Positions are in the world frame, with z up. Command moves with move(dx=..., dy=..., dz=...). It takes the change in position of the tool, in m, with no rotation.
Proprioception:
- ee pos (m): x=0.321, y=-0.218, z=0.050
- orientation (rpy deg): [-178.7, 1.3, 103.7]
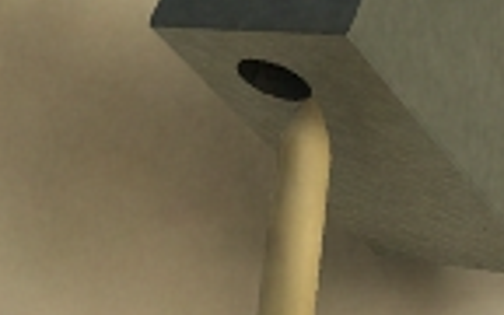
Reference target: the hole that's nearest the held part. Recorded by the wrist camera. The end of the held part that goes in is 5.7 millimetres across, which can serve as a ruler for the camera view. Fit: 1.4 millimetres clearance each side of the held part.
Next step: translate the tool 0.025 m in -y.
move(dx=0.000, dy=-0.025, dz=0.000)
